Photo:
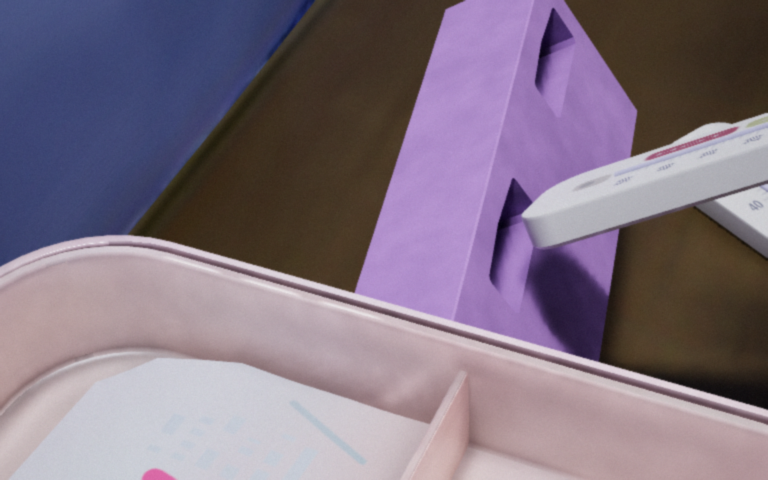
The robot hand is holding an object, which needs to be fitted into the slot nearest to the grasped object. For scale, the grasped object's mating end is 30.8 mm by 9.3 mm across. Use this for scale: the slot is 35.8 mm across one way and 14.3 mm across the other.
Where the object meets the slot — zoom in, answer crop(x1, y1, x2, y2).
crop(368, 20, 768, 420)
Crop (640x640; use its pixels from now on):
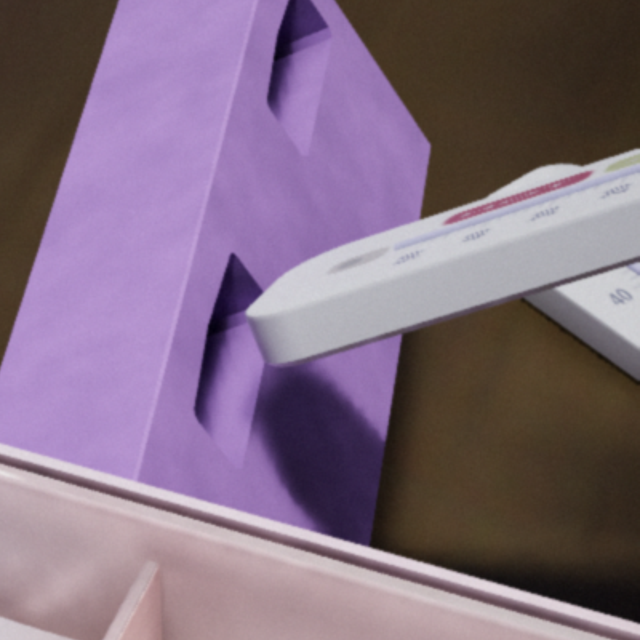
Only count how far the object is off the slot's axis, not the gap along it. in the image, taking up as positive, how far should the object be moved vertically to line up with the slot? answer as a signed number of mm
-3 mm
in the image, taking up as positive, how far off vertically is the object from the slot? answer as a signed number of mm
+3 mm
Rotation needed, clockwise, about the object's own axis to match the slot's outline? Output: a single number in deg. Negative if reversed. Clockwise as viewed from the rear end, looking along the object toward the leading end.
-24
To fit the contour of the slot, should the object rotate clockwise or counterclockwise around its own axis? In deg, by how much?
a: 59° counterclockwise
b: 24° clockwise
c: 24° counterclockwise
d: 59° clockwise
c
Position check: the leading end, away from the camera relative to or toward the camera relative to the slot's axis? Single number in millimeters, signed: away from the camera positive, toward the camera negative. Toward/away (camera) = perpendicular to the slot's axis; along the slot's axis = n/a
-1
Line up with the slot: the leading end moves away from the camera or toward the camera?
Away
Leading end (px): (271, 319)
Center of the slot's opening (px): (233, 356)
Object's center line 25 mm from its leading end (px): (427, 270)
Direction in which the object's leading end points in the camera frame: [-0.82, 0.27, 0.51]
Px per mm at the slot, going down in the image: 6.8
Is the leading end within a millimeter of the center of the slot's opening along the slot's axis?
No
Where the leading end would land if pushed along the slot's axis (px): (223, 335)
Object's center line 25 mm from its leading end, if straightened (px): (424, 266)
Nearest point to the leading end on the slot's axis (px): (281, 339)
